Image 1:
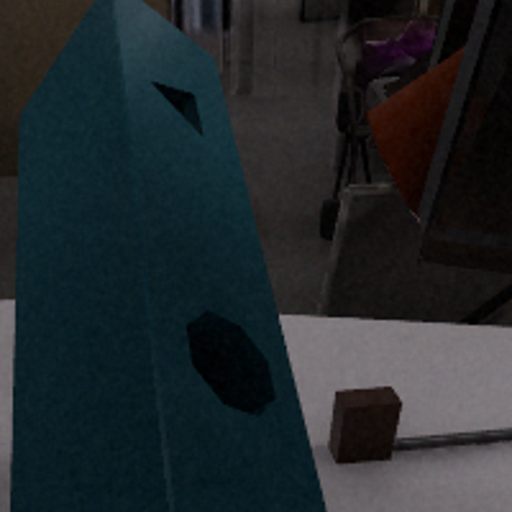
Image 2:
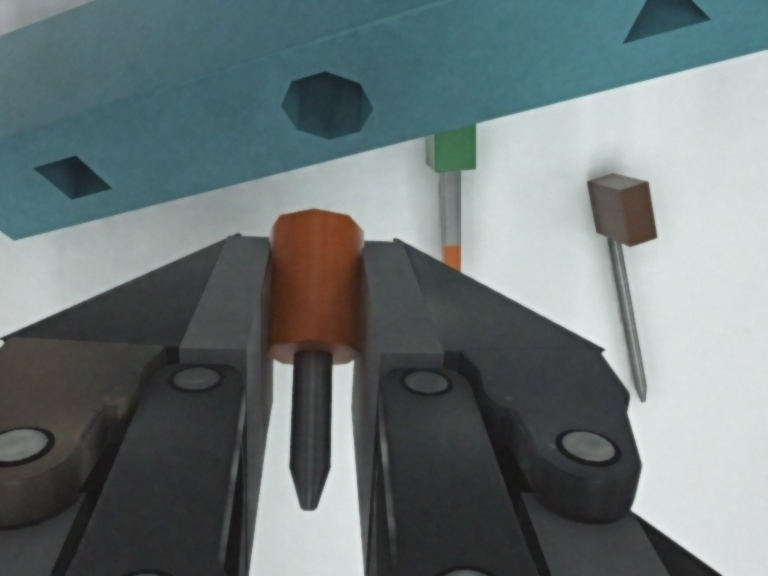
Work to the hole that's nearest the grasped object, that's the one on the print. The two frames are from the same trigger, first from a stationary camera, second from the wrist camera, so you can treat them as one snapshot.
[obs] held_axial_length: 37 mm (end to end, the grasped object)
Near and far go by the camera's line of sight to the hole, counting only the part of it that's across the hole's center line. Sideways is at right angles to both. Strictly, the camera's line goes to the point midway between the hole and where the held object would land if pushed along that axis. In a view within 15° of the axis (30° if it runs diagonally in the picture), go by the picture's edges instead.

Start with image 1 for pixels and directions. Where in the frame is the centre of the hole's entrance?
(232, 362)
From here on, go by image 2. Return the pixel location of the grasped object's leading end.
(316, 229)
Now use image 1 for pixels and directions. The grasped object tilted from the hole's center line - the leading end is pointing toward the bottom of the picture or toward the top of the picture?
Up
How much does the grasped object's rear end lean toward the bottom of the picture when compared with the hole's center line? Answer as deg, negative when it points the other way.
+9
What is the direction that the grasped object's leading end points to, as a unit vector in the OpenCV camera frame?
[-0.77, 0.38, 0.52]
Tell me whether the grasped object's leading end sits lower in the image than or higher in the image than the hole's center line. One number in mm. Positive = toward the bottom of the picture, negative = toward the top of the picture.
-5.0
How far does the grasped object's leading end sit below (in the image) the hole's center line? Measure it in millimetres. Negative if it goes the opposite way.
-5.0
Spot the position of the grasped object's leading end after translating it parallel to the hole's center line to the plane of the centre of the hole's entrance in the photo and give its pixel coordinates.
(201, 334)
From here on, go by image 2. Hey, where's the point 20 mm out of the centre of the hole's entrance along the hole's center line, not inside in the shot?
(319, 203)
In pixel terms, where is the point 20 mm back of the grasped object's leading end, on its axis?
(312, 370)
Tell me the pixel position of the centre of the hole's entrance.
(327, 107)
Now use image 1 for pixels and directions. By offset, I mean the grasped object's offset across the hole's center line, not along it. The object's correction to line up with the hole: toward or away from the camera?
Away
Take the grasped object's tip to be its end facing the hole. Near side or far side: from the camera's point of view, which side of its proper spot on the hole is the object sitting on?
Near side
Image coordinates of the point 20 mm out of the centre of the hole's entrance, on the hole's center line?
(362, 265)
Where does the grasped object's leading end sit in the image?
(399, 172)
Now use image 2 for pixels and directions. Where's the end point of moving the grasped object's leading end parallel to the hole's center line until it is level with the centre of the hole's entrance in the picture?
(328, 82)
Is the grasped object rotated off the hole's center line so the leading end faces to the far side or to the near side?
Near side
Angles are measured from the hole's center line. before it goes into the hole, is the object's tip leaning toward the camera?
yes
